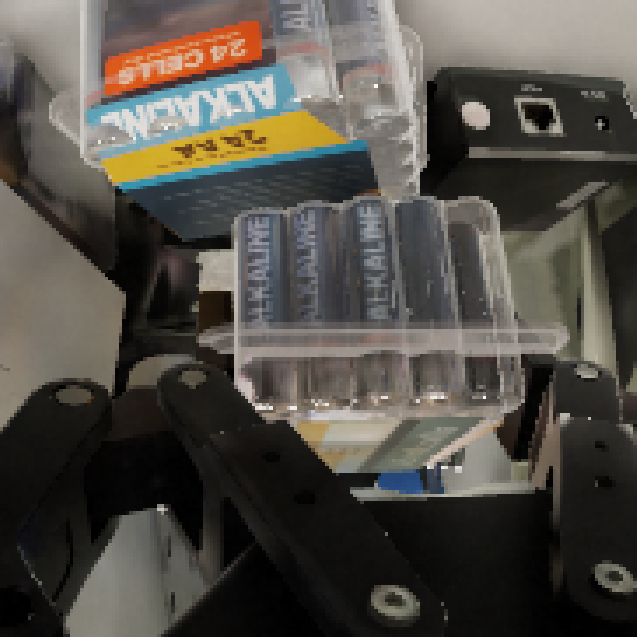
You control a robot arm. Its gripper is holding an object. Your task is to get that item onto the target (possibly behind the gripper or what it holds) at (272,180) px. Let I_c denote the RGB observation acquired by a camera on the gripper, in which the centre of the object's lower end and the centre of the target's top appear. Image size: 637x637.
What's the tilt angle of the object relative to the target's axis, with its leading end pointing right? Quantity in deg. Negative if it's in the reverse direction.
4
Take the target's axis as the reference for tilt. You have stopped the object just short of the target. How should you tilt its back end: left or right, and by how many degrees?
Right, 4°
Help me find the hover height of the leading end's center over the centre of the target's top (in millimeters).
23.9 mm
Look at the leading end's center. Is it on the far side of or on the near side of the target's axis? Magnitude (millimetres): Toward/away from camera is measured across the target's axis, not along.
Can't tell exactly from this view: somewhere between 7.0 mm to the near side and 3.0 mm to the far side. A closer look or another angle would help.
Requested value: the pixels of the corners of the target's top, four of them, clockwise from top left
(73, 156), (410, 86), (419, 204), (183, 243)
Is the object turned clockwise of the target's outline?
Yes.
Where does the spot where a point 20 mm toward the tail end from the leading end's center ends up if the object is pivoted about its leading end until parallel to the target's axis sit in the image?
(362, 346)
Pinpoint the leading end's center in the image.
(351, 263)
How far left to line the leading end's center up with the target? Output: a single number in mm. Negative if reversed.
16.4
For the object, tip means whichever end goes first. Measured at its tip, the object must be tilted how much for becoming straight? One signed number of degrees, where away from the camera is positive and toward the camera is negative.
-10°
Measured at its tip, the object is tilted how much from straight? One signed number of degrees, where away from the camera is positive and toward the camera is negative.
+10°
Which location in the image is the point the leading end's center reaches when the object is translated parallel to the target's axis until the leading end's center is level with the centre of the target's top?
(338, 171)
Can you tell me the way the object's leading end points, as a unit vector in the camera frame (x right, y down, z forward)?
[-0.01, -0.94, 0.33]
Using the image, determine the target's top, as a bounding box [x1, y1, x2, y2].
[73, 86, 419, 243]
